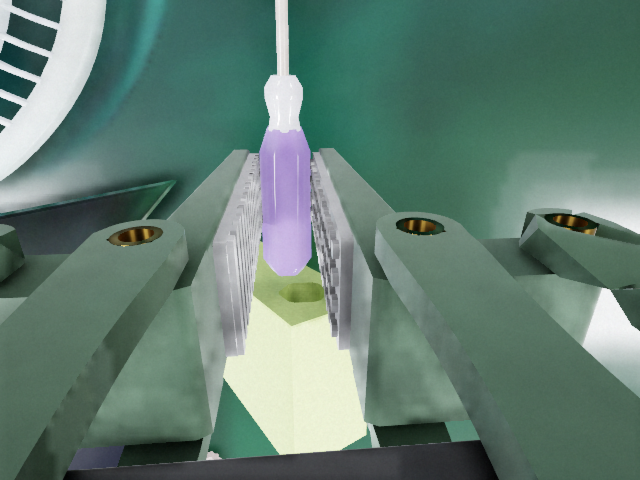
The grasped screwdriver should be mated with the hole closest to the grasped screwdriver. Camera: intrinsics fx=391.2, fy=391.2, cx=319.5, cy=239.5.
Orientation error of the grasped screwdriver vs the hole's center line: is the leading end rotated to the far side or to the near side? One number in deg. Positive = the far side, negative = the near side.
9
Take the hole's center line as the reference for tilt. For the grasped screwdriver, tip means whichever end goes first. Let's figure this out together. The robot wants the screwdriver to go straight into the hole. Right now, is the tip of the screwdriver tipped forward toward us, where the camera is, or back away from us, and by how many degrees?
Back away from us, 9 degrees.
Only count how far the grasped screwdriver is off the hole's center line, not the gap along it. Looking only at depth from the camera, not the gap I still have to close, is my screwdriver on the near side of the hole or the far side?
It's on the far side.
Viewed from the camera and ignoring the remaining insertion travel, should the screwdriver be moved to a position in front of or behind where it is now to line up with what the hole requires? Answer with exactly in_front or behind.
in_front
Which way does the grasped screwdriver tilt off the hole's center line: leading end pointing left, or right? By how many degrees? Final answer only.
left, 1°
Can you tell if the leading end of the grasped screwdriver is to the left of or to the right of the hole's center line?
left
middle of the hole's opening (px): (303, 291)
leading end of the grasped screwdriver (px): (287, 268)
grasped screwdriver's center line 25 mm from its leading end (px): (286, 200)
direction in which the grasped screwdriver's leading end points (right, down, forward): [-0.02, 0.90, 0.44]
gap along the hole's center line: 7.9 mm
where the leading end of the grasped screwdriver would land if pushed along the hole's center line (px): (288, 289)
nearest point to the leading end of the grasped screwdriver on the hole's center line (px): (303, 270)
